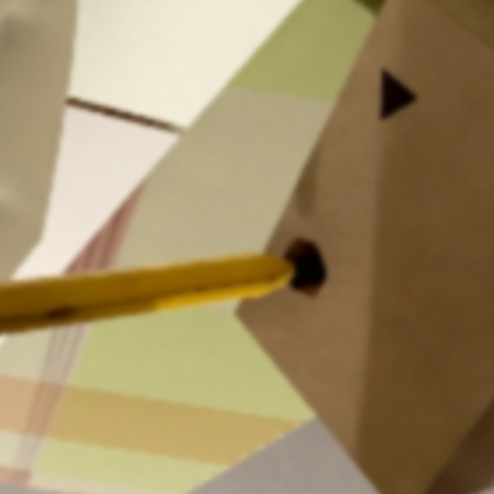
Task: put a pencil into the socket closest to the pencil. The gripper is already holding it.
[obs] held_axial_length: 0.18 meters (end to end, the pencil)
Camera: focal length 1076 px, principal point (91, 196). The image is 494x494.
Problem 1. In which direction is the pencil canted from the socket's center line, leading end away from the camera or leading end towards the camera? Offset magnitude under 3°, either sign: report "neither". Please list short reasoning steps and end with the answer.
If it were straight, the pencil would be seen about 48° from end-on
It's seen about 40° from end-on
Its rear end leans 48 - 40 = 8° towards the camera, so its leading end points away from the camera
Answer: away

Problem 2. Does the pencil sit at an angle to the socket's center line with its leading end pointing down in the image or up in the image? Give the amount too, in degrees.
down, 2°
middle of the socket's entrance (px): (304, 267)
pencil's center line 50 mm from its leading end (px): (78, 298)
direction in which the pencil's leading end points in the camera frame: [0.76, -0.04, 0.65]
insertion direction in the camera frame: [0.84, -0.10, 0.53]
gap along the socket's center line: 1.9 mm
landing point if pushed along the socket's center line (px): (296, 267)
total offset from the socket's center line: 2.0 mm
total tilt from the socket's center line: 9°
